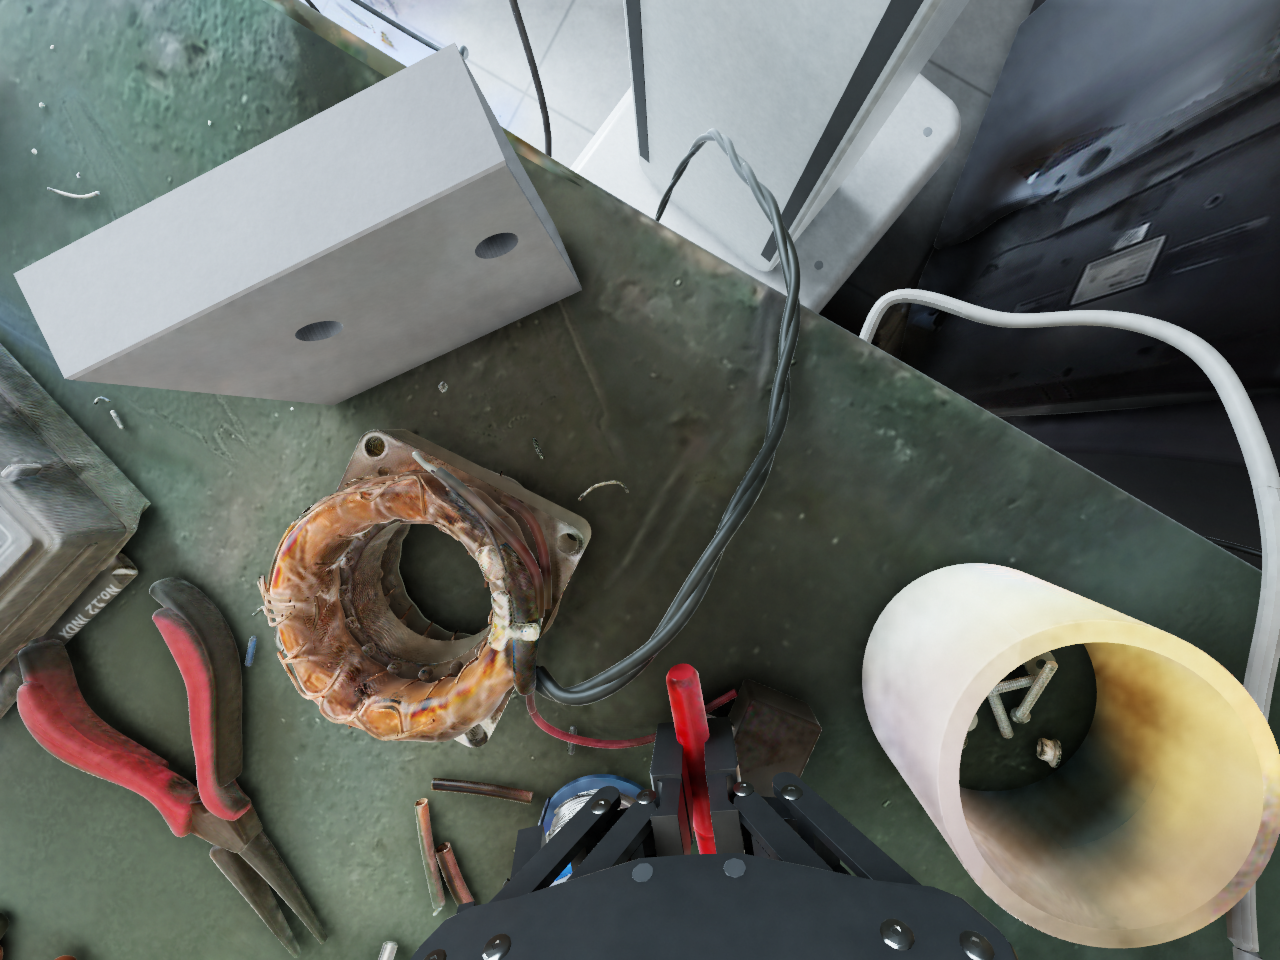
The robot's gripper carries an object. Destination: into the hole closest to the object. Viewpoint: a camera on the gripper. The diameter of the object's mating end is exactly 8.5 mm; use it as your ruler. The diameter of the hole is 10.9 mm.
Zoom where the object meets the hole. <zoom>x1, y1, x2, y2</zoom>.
<zoom>290, 160, 1010, 880</zoom>
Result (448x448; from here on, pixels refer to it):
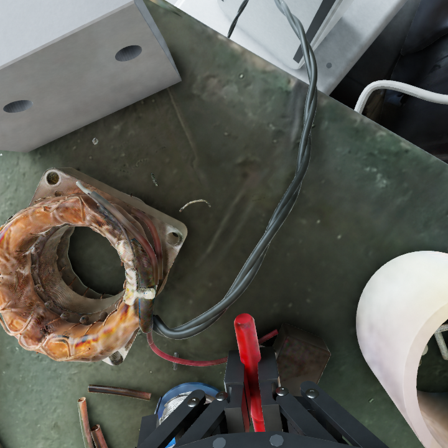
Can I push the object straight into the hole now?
No. Swing the object's back end 10.9 deg to the right and 11.9 deg nearer to the camera, pivoting on its leading end. Then slide it straight in.
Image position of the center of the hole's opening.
(128,53)
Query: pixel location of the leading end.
(243,318)
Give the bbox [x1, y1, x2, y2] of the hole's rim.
[115, 45, 142, 61]
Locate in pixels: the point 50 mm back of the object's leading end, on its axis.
(262,417)
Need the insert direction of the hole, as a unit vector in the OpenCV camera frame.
[-0.39, -0.92, -0.05]
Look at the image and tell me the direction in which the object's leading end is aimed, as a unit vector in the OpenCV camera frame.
[-0.19, -0.95, -0.24]
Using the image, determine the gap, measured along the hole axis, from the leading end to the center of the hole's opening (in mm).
112 mm
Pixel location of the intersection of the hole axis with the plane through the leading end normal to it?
(243,318)
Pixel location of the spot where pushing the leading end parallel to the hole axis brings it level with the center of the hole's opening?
(128,53)
